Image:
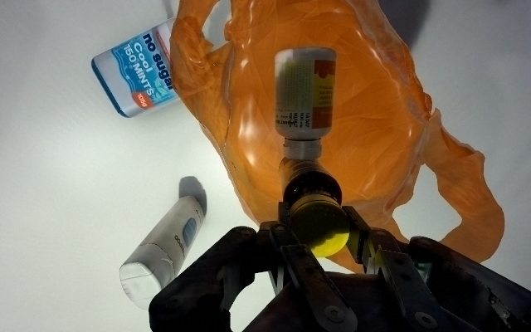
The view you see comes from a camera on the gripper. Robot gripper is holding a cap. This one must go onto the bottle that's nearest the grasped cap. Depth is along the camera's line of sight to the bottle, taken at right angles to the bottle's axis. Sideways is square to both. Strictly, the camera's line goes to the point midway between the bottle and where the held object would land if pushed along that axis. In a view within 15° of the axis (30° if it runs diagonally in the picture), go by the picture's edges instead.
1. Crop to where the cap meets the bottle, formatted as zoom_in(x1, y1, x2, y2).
zoom_in(240, 160, 360, 280)
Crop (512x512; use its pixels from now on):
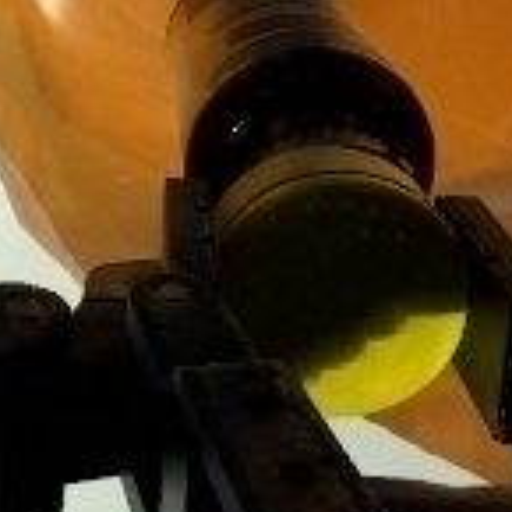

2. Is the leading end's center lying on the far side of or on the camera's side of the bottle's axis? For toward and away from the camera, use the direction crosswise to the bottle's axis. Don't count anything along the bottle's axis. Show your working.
Leading end at (320, 259), bottle at (337, 231)
Gap along the axis ≈ 9.4 mm
Pushed straight on, it lands at (309, 230)
Its miss has a component of 10.4 px towards the camera
Scale that way ≈ 5.09 px/mm
Offset = 10.4 / 5.09 = 2.0 mm
Final answer: Camera's side
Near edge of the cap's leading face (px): (278, 155)
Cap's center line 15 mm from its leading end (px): (339, 309)
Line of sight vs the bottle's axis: 32 degrees
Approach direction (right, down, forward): [0.01, -0.30, 0.95]
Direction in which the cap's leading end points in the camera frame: [0.03, -0.25, 0.97]
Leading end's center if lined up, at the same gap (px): (350, 260)
